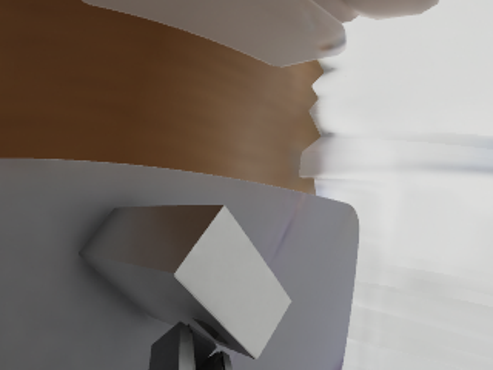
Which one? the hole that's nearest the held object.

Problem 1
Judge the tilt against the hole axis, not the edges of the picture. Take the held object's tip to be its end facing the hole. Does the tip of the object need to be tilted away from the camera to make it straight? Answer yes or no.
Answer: yes
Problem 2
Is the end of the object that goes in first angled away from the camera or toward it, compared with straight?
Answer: toward
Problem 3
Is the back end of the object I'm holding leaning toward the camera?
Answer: No.
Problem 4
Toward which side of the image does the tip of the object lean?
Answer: Right
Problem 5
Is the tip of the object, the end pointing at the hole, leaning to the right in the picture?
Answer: Yes
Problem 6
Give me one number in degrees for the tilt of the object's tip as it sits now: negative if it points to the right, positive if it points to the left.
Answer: -9°
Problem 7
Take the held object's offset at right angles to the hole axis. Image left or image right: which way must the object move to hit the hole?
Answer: Image right
